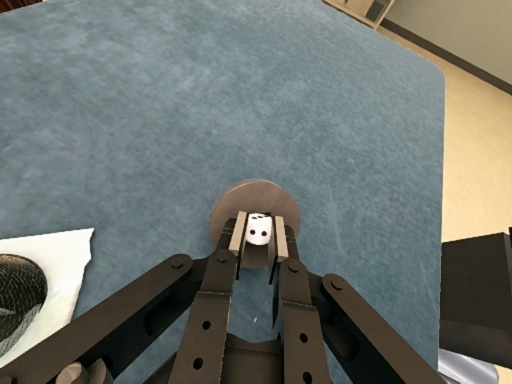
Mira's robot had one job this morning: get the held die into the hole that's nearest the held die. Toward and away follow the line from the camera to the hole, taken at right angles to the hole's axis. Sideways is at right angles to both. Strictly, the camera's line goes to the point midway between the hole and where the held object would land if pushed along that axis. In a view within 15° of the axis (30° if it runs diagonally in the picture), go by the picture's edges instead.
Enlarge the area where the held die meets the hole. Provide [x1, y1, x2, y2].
[200, 180, 300, 280]
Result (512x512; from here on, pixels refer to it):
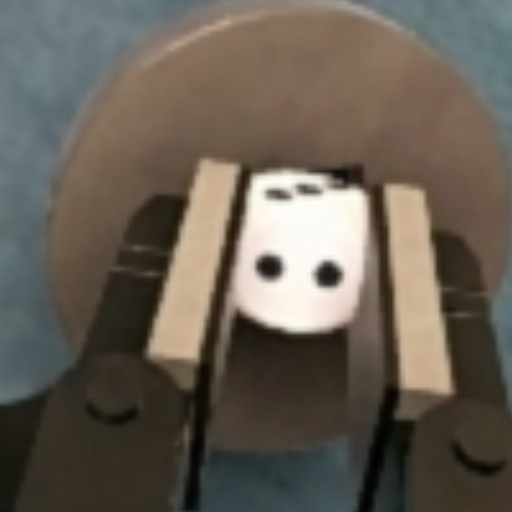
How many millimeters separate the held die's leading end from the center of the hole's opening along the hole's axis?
3.5 mm
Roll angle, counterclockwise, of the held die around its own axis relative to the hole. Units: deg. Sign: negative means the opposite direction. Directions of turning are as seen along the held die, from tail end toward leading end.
-11
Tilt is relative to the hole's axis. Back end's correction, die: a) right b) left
a
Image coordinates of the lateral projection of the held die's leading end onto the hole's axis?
(297, 254)
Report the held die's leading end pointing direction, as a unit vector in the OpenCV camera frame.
[0.04, -0.16, 0.99]
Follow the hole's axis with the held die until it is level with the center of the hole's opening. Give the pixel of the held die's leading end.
(296, 218)
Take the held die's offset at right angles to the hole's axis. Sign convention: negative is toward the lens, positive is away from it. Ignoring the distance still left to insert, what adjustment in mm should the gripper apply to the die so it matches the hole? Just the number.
3.4
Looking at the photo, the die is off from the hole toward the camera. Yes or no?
Yes
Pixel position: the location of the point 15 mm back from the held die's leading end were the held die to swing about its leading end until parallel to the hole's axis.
(327, 274)
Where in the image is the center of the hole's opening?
(292, 244)
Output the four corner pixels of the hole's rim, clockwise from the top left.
(212, 182), (364, 163), (368, 302), (222, 323)
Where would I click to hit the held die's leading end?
(301, 227)
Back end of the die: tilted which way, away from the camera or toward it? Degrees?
Toward the camera, 10°
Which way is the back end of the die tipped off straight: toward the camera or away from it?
The back end is tipped toward the camera.
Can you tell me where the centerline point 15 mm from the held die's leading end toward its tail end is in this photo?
(299, 266)
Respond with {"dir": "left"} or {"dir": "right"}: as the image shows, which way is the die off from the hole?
{"dir": "right"}
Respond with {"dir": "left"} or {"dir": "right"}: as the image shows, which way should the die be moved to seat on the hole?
{"dir": "left"}
